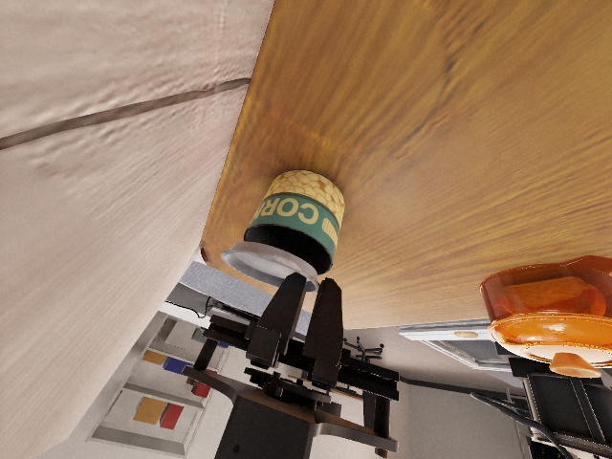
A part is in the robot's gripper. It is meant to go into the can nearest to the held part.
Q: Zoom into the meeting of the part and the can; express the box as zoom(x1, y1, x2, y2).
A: zoom(190, 150, 370, 330)
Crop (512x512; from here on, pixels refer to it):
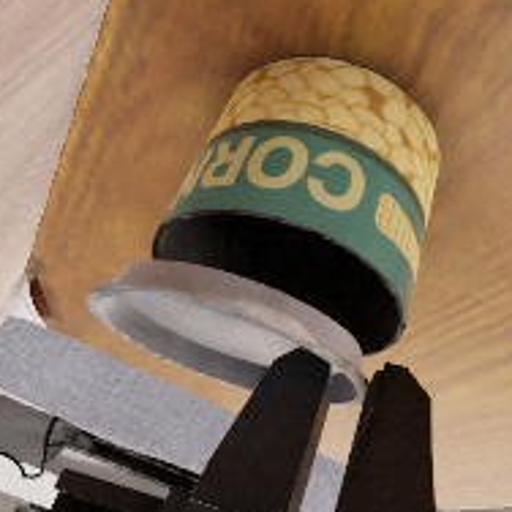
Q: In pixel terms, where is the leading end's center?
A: [240, 322]
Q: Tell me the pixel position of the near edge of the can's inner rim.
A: [304, 229]
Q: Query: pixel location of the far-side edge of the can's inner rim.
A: [255, 343]
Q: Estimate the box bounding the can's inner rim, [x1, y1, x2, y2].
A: [156, 213, 399, 357]
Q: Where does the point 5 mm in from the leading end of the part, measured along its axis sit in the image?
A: [233, 341]
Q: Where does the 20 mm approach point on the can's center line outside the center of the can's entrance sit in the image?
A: [248, 369]
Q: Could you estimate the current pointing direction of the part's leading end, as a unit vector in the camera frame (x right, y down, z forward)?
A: [0.28, -0.84, 0.46]
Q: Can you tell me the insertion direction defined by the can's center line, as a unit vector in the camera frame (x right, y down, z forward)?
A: [0.26, -0.77, 0.59]
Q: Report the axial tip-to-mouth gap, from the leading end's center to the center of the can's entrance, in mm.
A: 10.0 mm
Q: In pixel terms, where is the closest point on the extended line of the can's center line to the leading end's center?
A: [262, 331]
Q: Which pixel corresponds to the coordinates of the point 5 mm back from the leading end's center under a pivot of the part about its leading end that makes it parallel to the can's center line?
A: [233, 340]
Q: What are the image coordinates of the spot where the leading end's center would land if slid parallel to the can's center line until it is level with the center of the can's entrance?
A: [255, 286]
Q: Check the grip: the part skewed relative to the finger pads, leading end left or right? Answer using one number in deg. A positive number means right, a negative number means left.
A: 1
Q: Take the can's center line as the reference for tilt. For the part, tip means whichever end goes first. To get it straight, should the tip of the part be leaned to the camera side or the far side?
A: Lean it 9° to the far side.
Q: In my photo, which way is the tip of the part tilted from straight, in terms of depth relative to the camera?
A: Toward the camera
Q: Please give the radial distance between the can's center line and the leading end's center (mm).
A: 5.6 mm
